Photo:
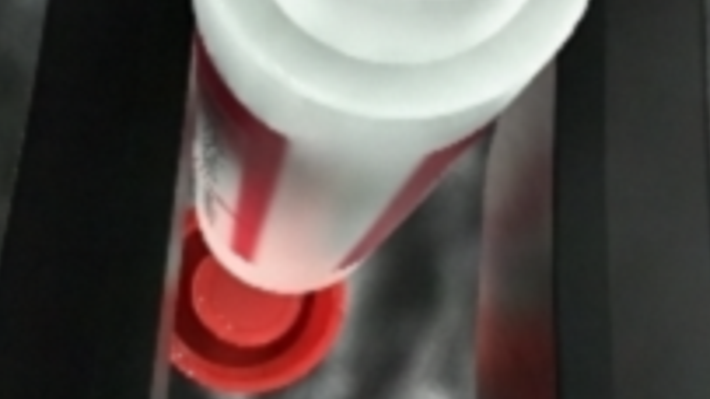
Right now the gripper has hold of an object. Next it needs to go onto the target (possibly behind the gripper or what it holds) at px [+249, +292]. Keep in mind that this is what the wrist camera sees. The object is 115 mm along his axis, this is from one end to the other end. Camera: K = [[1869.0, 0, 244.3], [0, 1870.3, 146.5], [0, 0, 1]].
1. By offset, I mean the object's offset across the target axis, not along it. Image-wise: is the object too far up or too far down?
Too far up
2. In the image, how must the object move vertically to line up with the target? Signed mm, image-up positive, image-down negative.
-8 mm
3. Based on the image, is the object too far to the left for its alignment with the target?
No
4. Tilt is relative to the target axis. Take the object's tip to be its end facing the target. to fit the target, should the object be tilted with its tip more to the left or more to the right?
left
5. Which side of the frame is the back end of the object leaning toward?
Left
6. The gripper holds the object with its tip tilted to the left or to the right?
The tip is tilted to the right.
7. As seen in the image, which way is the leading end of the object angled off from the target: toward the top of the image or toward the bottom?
bottom
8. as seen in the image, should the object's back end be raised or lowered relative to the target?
it should be lowered.
